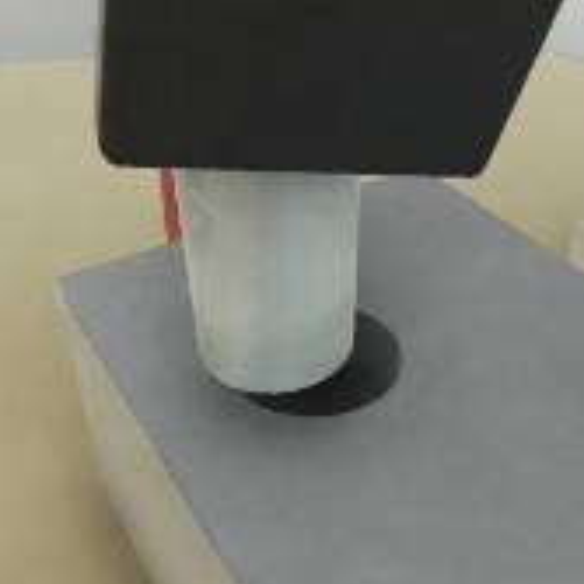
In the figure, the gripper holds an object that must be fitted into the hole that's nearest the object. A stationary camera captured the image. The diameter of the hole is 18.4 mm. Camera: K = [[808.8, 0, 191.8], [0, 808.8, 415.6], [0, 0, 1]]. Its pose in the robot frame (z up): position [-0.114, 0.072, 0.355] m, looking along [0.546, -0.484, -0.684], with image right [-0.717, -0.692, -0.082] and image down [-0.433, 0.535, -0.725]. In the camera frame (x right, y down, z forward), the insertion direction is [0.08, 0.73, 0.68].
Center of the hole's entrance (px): x=311, y=354
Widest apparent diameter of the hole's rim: 180 px
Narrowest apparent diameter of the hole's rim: 114 px
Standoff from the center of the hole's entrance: 2.6 mm
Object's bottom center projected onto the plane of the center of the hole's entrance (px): x=276, y=371

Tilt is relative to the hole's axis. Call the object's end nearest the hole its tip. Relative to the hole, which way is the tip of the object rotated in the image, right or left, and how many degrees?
Right, 2 degrees

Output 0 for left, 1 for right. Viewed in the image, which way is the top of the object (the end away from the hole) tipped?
0

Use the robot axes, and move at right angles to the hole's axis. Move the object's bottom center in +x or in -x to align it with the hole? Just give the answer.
-x

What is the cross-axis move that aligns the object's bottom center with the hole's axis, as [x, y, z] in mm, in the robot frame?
[-1.1, -4.2, 0.0]

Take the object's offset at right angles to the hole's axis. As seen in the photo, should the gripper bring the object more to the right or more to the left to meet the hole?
It should bring it more to the right.

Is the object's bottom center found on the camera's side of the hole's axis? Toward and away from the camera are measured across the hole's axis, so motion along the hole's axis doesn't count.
Yes

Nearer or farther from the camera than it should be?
nearer

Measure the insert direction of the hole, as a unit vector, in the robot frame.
[0.00, 0.00, -1.00]

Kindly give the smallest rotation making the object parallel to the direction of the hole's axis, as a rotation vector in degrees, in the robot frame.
[4, 0, 0]

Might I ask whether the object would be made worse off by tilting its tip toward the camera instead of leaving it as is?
No
